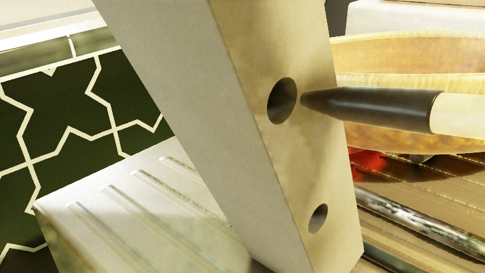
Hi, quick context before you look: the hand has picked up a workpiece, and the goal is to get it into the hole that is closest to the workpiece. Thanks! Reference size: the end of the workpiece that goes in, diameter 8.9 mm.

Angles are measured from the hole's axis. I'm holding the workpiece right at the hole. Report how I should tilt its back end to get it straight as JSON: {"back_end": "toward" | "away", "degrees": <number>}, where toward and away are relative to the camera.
{"back_end": "away", "degrees": 7.0}
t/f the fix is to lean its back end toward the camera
false
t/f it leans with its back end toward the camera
true
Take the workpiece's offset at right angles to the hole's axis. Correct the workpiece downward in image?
Yes
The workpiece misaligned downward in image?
No
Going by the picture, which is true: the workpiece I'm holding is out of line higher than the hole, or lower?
higher
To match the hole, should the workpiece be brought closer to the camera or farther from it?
Closer
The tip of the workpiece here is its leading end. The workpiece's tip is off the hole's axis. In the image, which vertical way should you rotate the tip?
Up
